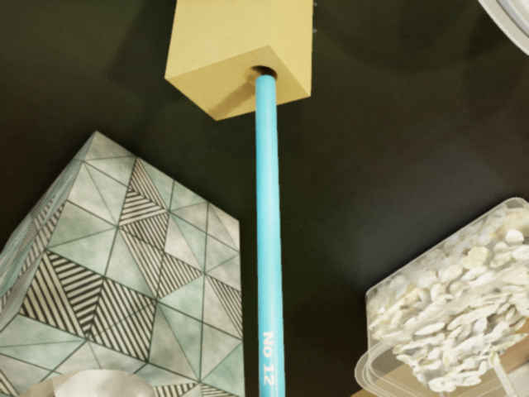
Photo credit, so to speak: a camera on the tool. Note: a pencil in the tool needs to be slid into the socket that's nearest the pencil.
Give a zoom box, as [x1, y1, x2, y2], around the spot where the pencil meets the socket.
[200, 50, 300, 150]
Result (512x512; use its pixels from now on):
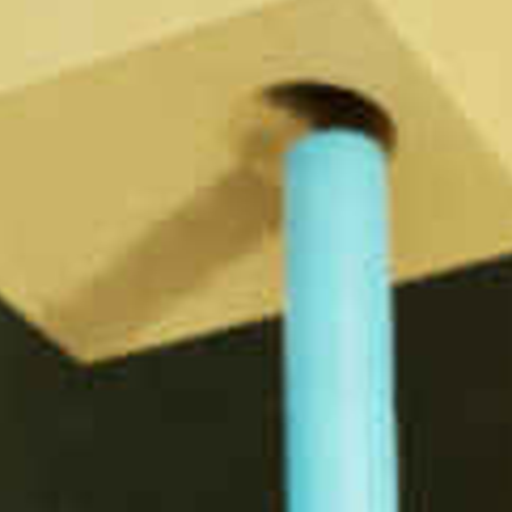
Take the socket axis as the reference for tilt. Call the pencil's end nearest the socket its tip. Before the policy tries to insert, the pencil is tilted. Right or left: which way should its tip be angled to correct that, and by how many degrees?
Right, 4 degrees
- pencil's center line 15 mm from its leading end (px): [338, 339]
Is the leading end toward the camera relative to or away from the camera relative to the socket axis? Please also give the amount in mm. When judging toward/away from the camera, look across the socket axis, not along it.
0 mm
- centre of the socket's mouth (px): [310, 137]
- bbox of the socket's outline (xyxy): [223, 81, 397, 188]
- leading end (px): [334, 153]
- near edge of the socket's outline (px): [313, 81]
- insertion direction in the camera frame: [0.06, -0.93, 0.36]
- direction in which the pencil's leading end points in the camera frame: [-0.02, -0.94, 0.34]
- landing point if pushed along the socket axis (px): [335, 137]
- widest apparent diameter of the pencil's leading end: 103 px
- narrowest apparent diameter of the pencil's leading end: 61 px
